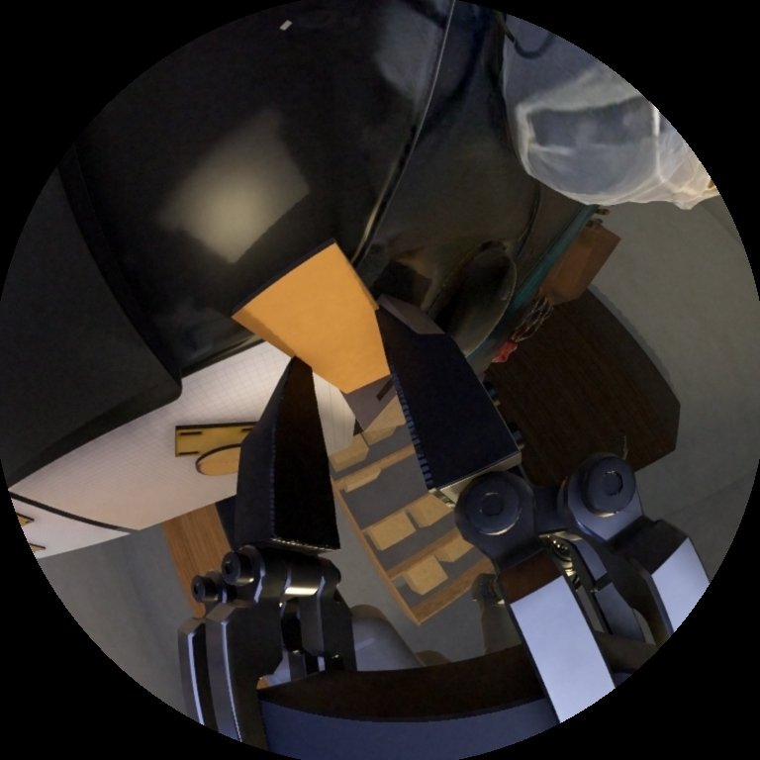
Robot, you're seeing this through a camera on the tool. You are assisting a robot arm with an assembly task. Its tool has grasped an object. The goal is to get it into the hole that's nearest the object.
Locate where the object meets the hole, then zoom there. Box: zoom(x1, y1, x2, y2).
zoom(190, 220, 530, 560)
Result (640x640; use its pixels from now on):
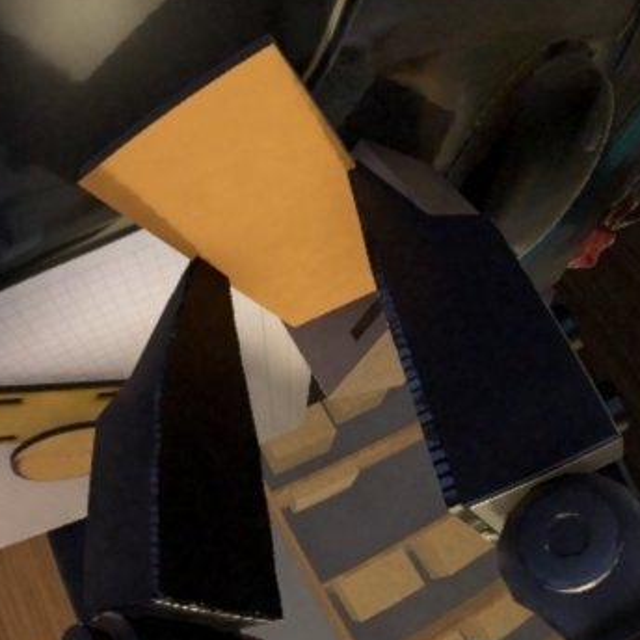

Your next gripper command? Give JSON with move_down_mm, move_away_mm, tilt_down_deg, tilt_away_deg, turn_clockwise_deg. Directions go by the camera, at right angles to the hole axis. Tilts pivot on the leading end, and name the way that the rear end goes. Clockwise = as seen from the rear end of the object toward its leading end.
{"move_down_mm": 0.2, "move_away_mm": 5.9, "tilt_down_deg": 22, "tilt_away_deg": 17, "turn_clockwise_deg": -13}

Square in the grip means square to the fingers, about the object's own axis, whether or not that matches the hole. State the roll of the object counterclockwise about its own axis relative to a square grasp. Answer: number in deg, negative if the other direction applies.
-1

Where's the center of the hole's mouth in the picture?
(386, 296)

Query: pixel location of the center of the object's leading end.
(355, 294)

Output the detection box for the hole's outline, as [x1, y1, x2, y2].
[349, 245, 428, 342]

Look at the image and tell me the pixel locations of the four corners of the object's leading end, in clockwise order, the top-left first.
(294, 318), (415, 258), (420, 269), (297, 329)

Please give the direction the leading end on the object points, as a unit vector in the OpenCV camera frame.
[0.38, 0.37, 0.85]

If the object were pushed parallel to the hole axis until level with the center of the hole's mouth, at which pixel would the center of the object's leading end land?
(405, 295)
